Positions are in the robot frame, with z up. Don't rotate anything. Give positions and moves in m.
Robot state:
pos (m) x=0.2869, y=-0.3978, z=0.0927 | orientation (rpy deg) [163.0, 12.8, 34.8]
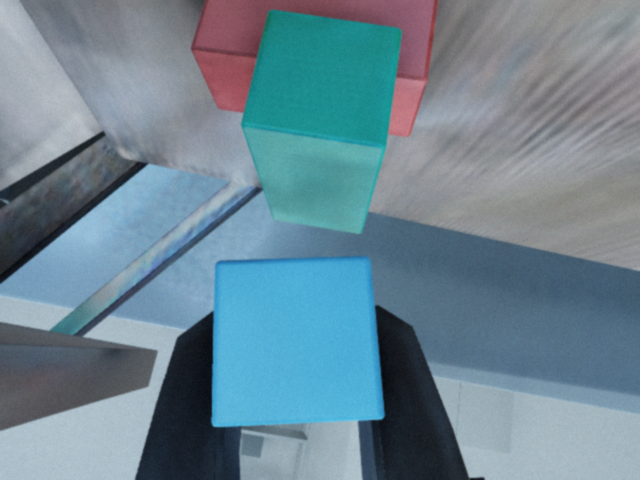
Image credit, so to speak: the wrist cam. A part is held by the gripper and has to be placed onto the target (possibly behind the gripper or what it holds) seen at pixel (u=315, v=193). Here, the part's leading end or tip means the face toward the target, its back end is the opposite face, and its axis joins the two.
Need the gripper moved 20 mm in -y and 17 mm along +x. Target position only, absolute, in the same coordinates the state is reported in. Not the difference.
x=0.3039, y=-0.4178, z=0.0927

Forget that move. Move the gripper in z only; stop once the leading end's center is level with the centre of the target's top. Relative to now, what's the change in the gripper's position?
x=0.0000, y=0.0000, z=-0.0255
